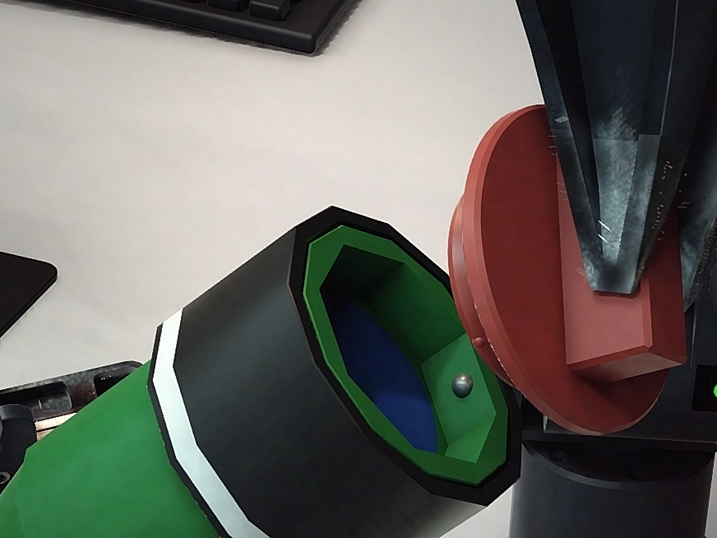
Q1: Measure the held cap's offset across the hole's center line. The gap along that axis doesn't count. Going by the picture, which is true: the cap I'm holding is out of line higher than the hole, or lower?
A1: lower
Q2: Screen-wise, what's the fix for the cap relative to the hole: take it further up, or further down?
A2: Take it further up on the screen.
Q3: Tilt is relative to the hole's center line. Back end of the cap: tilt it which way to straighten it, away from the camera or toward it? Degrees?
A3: Away from the camera, 10°
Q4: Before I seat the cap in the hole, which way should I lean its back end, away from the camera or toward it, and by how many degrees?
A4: Away from the camera, by 10 degrees.
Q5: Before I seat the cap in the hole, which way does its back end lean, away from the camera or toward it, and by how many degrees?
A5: Toward the camera, by 10 degrees.
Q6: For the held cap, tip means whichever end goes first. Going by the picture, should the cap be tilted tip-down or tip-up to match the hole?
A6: tip-down
